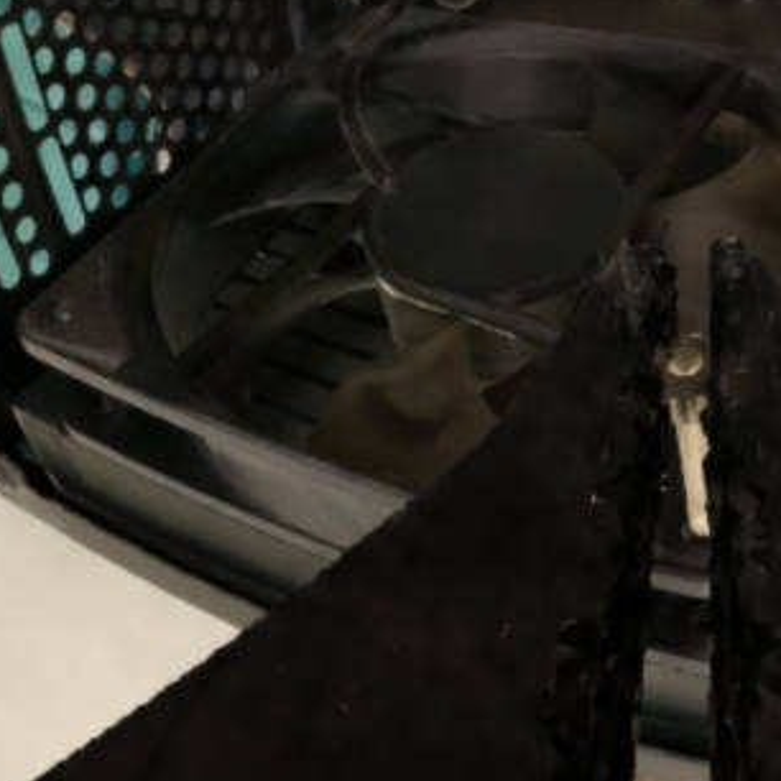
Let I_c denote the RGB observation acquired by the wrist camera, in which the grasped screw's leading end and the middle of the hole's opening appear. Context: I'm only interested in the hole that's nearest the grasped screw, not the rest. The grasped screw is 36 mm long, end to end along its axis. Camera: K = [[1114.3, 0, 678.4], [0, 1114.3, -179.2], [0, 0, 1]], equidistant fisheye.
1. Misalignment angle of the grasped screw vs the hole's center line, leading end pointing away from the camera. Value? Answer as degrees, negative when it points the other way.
11
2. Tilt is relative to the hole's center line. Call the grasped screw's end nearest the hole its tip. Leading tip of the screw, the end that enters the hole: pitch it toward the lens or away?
Toward the lens
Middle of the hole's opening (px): [702, 531]
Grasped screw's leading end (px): [705, 524]
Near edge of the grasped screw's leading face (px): [706, 537]
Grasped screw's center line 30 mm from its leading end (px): [688, 394]
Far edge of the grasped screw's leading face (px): [704, 511]
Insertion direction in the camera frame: [0.06, 0.95, 0.30]
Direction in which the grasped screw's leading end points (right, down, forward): [0.07, 0.88, 0.48]
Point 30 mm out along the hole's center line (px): [687, 360]
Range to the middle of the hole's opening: 13.8 cm
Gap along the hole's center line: 2.0 mm
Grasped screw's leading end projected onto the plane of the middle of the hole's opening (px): [706, 534]
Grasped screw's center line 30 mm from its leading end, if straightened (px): [691, 349]
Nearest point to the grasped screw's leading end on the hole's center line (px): [701, 521]
